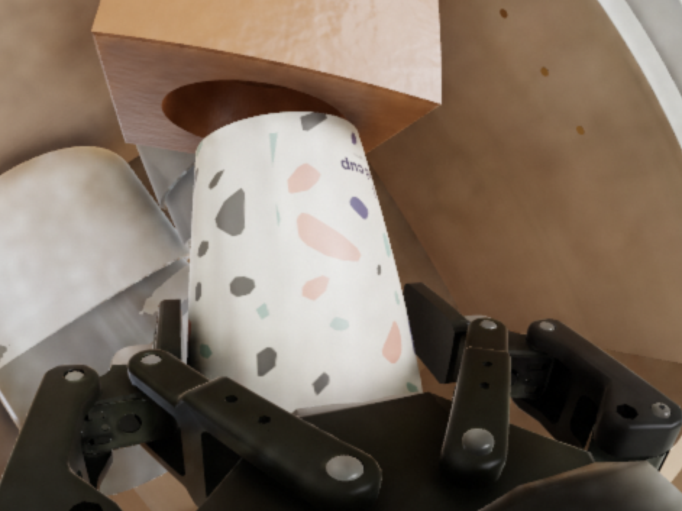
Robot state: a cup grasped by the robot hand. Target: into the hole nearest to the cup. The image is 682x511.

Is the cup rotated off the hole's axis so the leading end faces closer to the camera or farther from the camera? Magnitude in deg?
Farther, 4.9 degrees
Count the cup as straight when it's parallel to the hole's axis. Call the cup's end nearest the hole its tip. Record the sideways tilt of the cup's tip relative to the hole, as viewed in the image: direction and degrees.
Left, 13.1°
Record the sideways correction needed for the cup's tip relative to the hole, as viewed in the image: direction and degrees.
Right, 13.1°
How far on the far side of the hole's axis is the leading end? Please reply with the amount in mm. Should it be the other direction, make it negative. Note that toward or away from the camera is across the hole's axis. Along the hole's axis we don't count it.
-0.4
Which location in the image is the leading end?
x=277, y=147
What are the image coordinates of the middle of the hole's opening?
x=254, y=122
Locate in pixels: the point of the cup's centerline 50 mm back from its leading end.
x=292, y=285
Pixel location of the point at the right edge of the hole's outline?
x=347, y=136
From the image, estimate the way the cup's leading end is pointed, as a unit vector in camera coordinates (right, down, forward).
[-0.08, -0.97, 0.23]
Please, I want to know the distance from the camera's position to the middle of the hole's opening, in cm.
17.5 cm
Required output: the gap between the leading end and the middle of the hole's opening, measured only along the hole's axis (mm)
8.9 mm
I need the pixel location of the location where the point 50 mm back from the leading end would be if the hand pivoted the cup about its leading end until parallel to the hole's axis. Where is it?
x=258, y=284
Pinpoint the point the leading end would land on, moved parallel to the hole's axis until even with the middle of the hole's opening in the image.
x=280, y=125
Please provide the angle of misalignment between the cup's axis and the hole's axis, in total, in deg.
14.0 degrees
